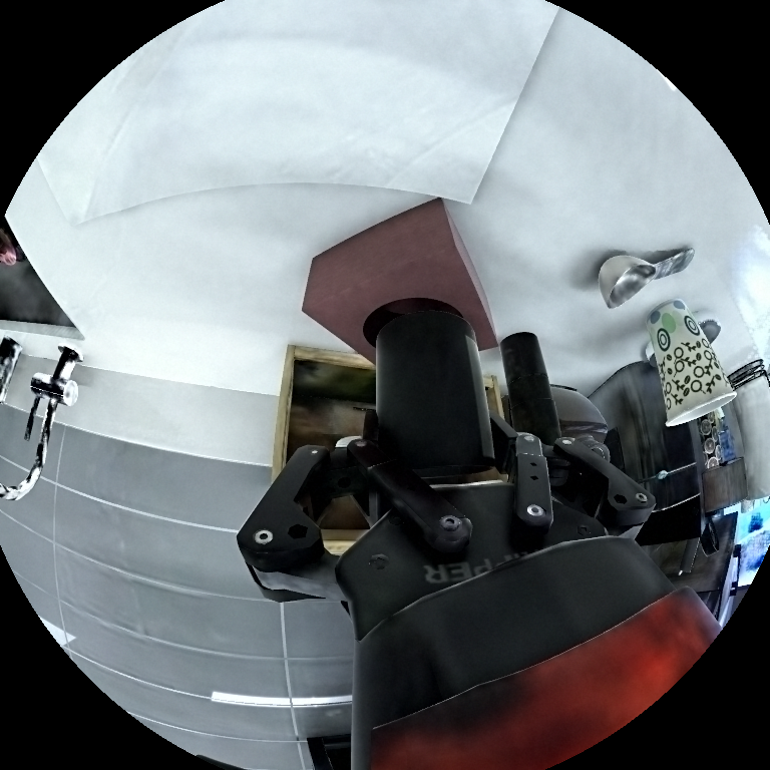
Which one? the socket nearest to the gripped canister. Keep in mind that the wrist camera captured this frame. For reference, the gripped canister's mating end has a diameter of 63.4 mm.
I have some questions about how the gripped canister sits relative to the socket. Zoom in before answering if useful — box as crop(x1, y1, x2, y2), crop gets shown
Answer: crop(260, 230, 540, 510)
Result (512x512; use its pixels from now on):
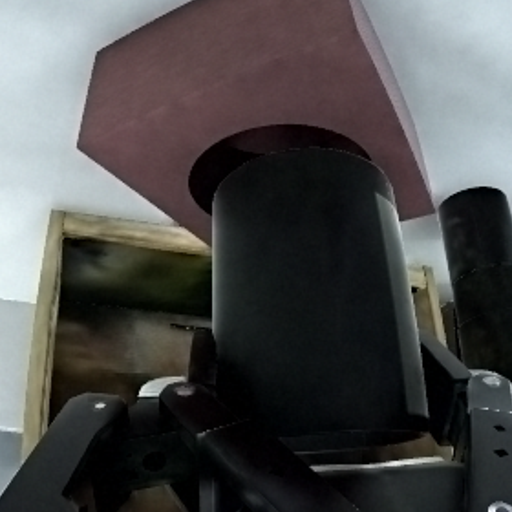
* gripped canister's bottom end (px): (302, 199)
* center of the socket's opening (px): (282, 185)
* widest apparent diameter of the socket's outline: 187 px
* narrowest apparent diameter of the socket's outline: 106 px
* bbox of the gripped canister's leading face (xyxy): [213, 144, 390, 240]
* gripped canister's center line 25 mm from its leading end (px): (308, 264)
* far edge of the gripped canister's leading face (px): (304, 239)
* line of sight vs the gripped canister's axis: 58.2°
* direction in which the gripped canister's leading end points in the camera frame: [-0.02, -0.92, 0.39]
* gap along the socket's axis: 4.1 mm
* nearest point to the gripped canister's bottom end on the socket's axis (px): (283, 195)
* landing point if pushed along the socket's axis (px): (301, 189)

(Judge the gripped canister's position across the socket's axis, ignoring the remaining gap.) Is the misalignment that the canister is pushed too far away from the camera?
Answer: Yes

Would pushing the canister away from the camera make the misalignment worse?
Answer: Yes

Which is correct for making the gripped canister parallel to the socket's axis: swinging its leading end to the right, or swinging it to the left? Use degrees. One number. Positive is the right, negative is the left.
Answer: 0.4
